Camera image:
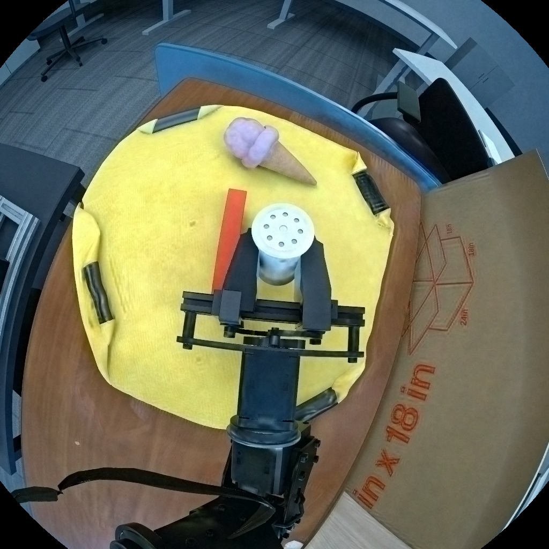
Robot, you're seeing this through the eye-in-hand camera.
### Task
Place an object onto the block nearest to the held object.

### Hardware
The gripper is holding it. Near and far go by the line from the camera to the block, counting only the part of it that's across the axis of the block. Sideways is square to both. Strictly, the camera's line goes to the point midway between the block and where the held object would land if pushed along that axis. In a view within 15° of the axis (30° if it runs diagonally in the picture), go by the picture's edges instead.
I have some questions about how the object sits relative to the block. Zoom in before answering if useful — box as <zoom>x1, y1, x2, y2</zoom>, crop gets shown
<zoom>140, 130, 420, 410</zoom>
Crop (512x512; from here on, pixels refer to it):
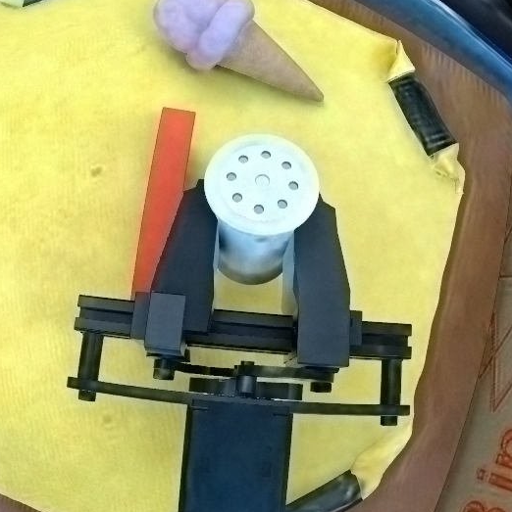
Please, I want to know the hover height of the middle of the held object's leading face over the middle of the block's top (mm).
3 mm
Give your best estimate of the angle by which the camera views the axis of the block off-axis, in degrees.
16.3 degrees
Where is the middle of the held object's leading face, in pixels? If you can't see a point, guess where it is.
[251, 245]
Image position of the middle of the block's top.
[161, 212]
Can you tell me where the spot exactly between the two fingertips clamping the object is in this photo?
[257, 198]
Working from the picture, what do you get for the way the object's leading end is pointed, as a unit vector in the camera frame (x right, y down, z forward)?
[-0.05, 0.29, 0.96]
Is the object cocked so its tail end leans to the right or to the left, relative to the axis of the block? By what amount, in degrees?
left, 12.4 degrees
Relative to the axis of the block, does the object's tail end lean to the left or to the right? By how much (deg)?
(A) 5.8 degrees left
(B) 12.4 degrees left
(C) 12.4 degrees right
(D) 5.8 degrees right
B
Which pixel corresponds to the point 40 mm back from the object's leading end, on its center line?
[259, 197]
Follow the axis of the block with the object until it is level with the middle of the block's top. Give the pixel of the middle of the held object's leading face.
[249, 247]
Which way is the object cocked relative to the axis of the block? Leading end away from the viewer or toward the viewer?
toward
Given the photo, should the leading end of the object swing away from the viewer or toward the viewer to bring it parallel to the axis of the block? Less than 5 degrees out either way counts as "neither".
neither
